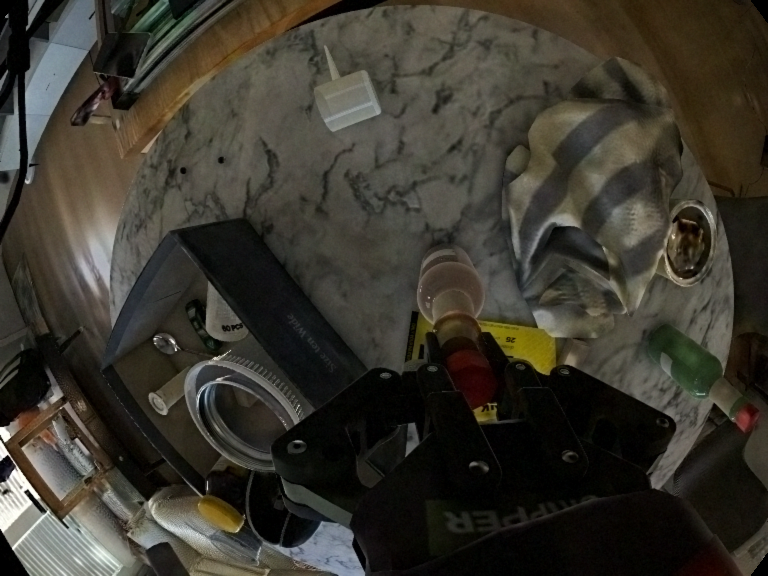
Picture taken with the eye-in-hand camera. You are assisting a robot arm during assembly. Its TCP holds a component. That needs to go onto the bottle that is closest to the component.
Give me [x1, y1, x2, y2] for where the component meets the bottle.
[430, 310, 540, 420]
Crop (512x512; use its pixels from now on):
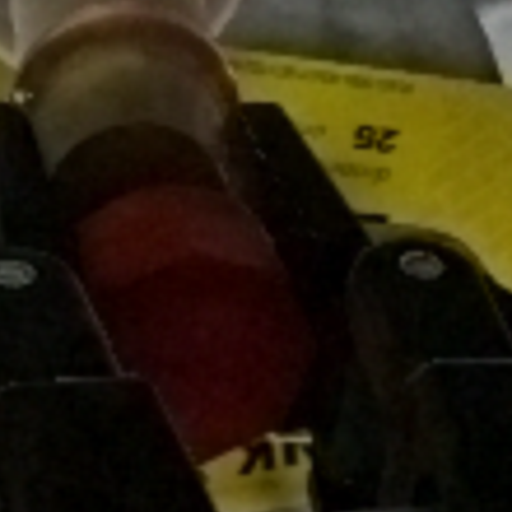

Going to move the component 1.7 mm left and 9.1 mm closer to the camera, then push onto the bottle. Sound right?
No. Swing the component's tail end 7 degrees left, pivoting on its leading end. Then make that move, and push it straight on.
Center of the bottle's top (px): (135, 205)
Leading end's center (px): (163, 288)
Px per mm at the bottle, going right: 10.1
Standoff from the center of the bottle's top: 1.7 mm
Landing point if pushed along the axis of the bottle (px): (162, 280)
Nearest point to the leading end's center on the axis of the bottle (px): (136, 213)
